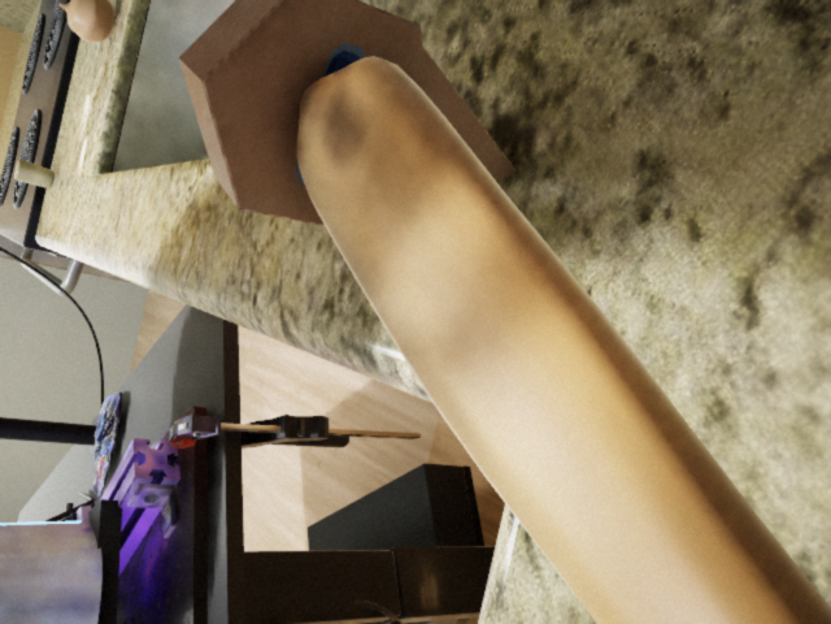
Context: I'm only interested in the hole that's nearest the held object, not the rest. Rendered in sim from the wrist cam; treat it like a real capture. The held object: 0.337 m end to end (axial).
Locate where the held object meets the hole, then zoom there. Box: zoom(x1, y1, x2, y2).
zoom(190, 0, 600, 410)
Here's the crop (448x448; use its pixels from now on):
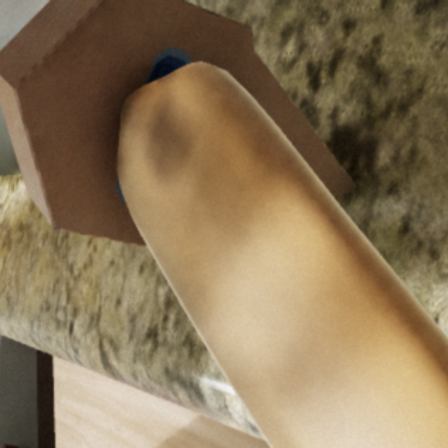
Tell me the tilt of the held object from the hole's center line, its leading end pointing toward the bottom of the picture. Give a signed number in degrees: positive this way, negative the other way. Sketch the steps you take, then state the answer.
Leading end at [141, 114]
50 mm back along its center line: [208, 211]
If it were straight, that would be at [240, 185]
The difference has a component of 21.9 px toward the bottom of the picture
At about 5.61 px/mm, that's 21.9 / 5.61 = 3.9 mm
Its back end leans asin(3.9 / 50) = 4° that way, so its leading end points toward the top of the picture
Answer: -4
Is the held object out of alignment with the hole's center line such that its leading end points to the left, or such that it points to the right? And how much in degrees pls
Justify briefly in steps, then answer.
Leading end at [141, 114]
50 mm back along its center line: [208, 211]
If it were straight, that would be at [240, 185]
The difference has a component of 32.3 px to the left
At about 5.41 px/mm, that's 32.3 / 5.41 = 6.0 mm
Its back end leans asin(6.0 / 50) = 7° that way, so its leading end points to the right
Answer: right, 7°
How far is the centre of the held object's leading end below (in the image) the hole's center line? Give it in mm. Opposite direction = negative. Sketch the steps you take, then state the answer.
Leading end at [141, 114], hole at [153, 129]
Gap along the axis ≈ 1.3 mm
Pushed straight in, it lands at [139, 113]
Its miss has a component of 17.3 px toward the top of the picture
Scale that way ≈ 4.53 px/mm
Offset = 17.3 / 4.53 = 3.8 mm
Answer: -3.8
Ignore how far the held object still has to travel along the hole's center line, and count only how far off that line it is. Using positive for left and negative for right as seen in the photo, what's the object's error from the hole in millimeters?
+3.0 mm
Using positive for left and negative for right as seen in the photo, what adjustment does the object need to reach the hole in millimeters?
-3.0 mm
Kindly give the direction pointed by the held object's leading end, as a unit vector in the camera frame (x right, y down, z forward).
[-0.33, -0.55, 0.77]
